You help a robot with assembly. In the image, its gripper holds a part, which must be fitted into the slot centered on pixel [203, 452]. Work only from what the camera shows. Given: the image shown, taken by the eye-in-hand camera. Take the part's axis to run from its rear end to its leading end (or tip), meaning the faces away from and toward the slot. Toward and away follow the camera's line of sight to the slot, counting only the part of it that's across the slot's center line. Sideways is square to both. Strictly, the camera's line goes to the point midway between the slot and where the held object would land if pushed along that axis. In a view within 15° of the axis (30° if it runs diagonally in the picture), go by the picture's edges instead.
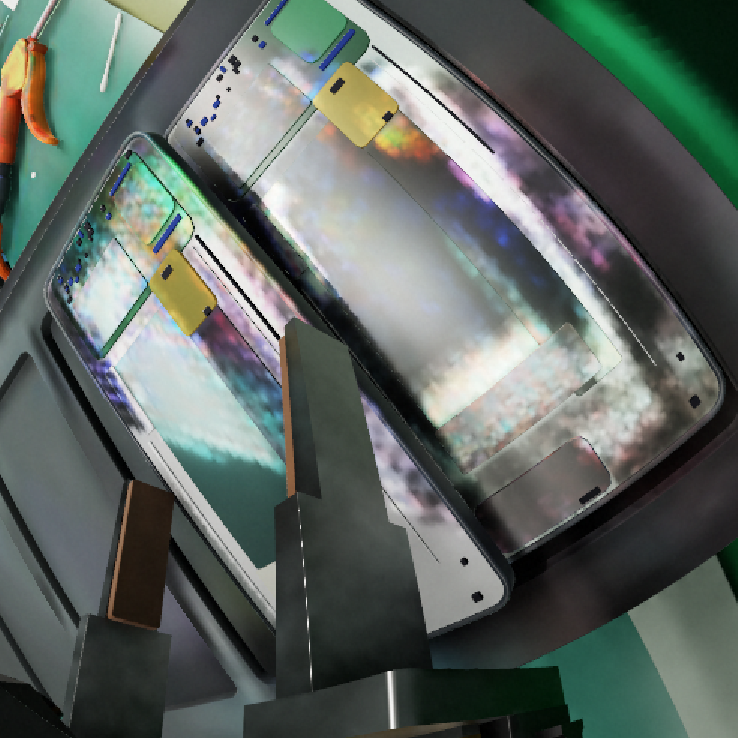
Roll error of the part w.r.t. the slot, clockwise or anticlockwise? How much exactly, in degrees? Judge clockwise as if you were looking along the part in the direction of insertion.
0°
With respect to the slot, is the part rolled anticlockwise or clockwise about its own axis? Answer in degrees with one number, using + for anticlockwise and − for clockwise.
0
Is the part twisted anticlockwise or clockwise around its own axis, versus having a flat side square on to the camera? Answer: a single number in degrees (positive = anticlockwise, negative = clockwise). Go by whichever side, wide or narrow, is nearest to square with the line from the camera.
10
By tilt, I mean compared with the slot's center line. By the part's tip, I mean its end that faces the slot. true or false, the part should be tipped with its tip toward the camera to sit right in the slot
false
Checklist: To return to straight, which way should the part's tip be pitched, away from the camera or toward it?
The tip should be pitched 4° away from the camera.
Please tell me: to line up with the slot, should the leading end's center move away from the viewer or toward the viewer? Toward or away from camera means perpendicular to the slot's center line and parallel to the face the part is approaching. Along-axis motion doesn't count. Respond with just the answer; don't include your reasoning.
Away
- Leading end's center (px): (244, 416)
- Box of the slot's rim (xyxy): [37, 180, 457, 688]
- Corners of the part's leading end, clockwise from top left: (152, 121), (527, 583), (318, 665), (53, 291)
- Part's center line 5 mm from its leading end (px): (234, 421)
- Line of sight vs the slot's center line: 41°
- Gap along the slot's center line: 9.3 mm
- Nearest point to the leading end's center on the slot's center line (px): (185, 460)
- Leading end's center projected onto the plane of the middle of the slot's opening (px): (260, 409)
